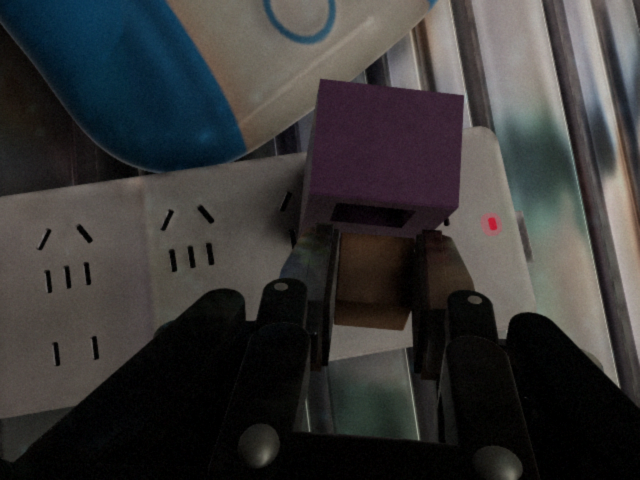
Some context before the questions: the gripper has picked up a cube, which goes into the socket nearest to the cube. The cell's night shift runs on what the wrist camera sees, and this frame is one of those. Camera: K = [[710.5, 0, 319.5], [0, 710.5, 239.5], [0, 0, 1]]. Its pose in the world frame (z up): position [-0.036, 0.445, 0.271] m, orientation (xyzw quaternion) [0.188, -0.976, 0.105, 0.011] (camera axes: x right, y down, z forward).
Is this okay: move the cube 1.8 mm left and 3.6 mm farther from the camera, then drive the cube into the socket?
No. That move goes the wrong way. Tilt the cube's tail end 13.5° farther from the camera, pivoting on its leading end. Roll it 5.0° clockwise, as seen from its tail end. Shift the cube 1.8 mm left and 3.6 mm closer to the camera. Then slide it straight in.

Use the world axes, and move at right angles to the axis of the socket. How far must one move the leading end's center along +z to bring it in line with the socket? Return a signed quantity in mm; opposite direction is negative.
3.3

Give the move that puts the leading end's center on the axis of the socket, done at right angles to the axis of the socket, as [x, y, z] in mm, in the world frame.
[2.2, 0.6, 3.3]

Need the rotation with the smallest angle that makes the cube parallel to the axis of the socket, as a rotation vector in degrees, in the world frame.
[-13, -4, 1]

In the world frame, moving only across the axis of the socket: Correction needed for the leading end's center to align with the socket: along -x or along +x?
+x

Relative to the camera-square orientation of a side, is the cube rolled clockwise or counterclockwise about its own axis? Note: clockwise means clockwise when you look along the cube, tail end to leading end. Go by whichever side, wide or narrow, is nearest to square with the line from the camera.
clockwise

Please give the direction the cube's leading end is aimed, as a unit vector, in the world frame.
[0.26, -0.94, -0.23]

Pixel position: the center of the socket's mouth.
[370, 216]

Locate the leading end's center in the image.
[375, 249]

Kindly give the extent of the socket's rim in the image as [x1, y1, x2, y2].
[329, 202, 416, 228]

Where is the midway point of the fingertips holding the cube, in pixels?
[376, 255]

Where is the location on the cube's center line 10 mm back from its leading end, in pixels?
[373, 283]

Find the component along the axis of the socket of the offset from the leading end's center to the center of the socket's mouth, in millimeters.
8.6

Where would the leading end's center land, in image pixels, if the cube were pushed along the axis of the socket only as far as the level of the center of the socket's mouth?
[377, 219]
